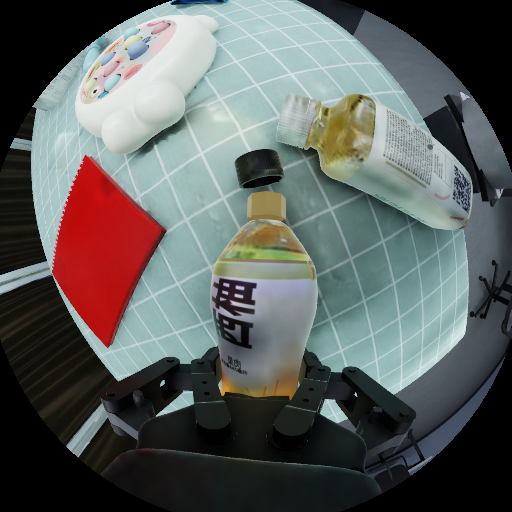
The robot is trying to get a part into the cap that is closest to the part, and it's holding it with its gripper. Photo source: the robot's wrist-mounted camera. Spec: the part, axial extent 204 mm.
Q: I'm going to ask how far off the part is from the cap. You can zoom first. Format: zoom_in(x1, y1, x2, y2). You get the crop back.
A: zoom_in(190, 150, 370, 330)
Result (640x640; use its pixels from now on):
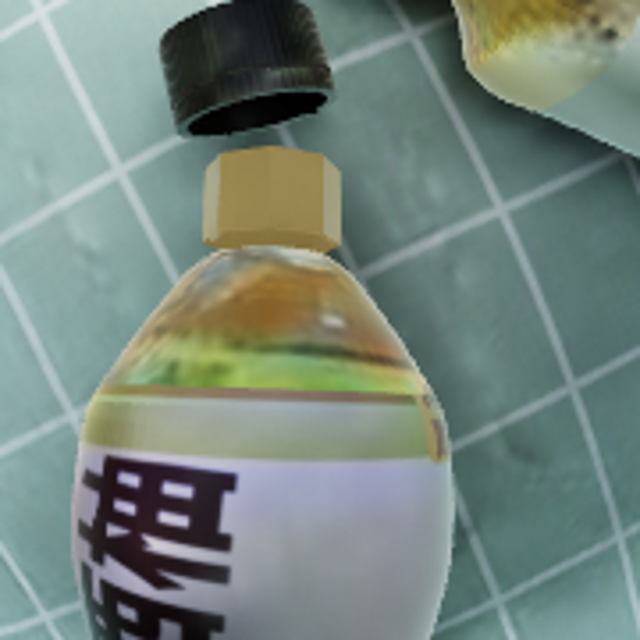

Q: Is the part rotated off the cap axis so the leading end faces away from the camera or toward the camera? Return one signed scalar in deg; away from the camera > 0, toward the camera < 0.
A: 12

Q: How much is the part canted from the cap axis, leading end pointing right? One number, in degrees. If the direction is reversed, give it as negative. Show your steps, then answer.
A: Leading end at (272, 170)
50 mm back along its center line: (265, 438)
If it were straight, that would be at (329, 424)
The difference has a component of 62.5 px left
At about 5.32 px/mm, that's 62.5 / 5.32 = 11.7 mm
Its rear end leans asin(11.7 / 50) = 14° that way, so its leading end points right
Answer: 14

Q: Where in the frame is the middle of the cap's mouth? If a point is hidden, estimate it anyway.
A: (257, 114)

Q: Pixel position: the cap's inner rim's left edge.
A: (187, 131)

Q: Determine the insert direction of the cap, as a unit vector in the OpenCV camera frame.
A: [-0.23, -0.96, -0.16]

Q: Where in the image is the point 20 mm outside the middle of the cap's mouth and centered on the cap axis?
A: (282, 217)

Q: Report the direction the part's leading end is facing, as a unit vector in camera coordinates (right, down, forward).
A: [0.03, -1.00, 0.03]

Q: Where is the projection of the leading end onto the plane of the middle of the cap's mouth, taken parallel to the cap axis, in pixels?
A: (259, 116)
